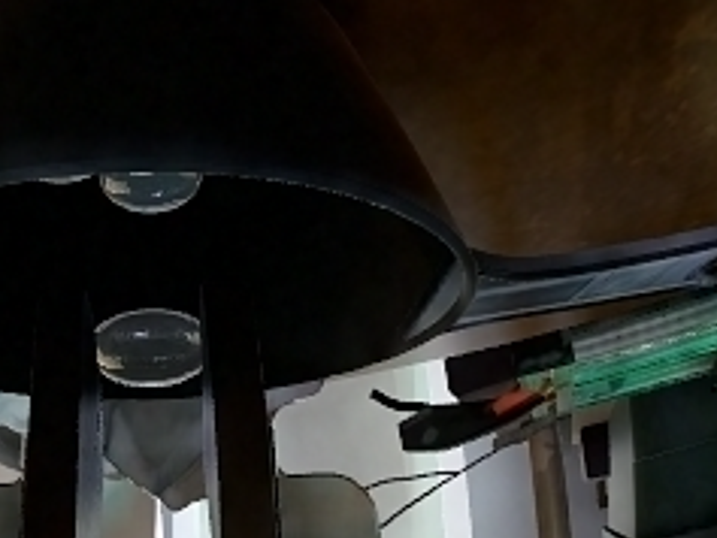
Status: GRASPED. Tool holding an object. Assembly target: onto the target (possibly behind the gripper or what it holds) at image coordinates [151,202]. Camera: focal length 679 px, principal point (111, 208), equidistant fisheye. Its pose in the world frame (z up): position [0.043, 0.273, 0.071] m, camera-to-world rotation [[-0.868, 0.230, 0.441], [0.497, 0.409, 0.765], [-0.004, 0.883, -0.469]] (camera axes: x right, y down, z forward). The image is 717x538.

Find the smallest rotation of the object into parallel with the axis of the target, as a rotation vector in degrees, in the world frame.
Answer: [-2, 2, 0]

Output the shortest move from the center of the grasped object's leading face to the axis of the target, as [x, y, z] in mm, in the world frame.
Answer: [3.0, 7.6, 0.0]

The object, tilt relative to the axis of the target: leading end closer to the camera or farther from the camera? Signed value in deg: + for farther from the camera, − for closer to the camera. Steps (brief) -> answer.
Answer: If it were straight, the object would be seen about 72° from end-on
It's seen about 69° from end-on
Its back end leans 72 - 69 = 3° closer to the camera, so its leading end points farther from the camera
So: 3

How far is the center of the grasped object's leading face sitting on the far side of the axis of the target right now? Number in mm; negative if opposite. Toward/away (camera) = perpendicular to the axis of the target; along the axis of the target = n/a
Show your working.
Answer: Leading end at (150, 326), target at (151, 202)
Gap along the axis ≈ 26.3 mm
Pushed straight on, it lands at (147, 179)
Its miss has a component of 22.6 px closer to the camera
Scale that way ≈ 2.77 px/mm
Offset = 22.6 / 2.77 = 8.2 mm
So: -8.2

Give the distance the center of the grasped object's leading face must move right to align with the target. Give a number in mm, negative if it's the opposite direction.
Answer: 0.6

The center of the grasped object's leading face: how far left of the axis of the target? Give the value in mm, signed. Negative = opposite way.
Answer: 0.6

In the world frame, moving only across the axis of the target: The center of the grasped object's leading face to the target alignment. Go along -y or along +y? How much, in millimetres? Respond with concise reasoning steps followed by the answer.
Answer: Move right ≈ 0.6 mm, along [-0.90, 0.44, 0.00]
Move farther from the camera ≈ 8.2 mm, along [0.44, 0.90, 0.00]
y: 0.6 × 0.44 + 8.2 × 0.9 = 7.6 mm
So: +y, 7.6 mm

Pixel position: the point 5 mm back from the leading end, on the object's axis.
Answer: (151, 356)

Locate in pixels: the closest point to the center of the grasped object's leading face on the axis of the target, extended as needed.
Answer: (154, 341)
